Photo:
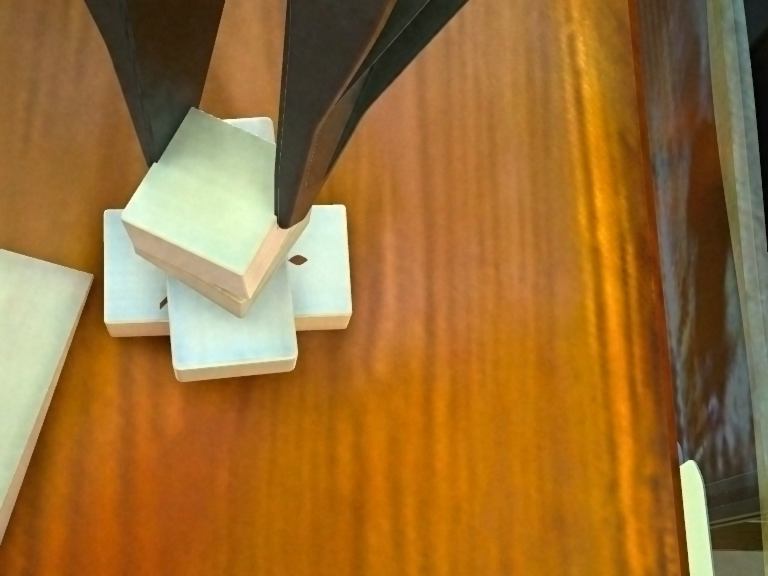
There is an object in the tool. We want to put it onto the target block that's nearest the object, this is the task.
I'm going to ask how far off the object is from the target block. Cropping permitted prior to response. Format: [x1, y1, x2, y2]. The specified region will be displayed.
[80, 0, 470, 390]
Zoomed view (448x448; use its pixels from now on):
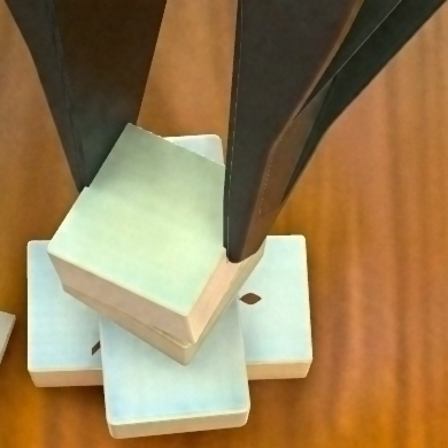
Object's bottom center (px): x=164, y=249
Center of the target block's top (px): x=163, y=246
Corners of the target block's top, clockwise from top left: x=140, y=147, x=271, y=227, x=188, y=350, x=53, y=267
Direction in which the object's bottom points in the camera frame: [-0.01, 0.36, 0.93]
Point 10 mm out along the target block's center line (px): x=163, y=229
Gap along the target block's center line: 6.9 mm
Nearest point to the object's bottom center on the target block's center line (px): x=163, y=234
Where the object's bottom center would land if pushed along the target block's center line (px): x=165, y=261
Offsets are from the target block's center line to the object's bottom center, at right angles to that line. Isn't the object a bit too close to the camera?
Yes
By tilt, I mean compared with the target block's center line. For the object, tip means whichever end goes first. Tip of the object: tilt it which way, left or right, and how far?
6° to the left
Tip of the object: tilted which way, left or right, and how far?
6° to the right
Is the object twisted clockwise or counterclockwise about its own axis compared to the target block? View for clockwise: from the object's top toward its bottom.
Counterclockwise
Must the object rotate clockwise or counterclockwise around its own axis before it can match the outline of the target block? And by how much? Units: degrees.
Clockwise, 4°
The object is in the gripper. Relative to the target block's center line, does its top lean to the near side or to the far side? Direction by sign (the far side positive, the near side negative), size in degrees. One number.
6
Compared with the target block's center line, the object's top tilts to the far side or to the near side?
Far side
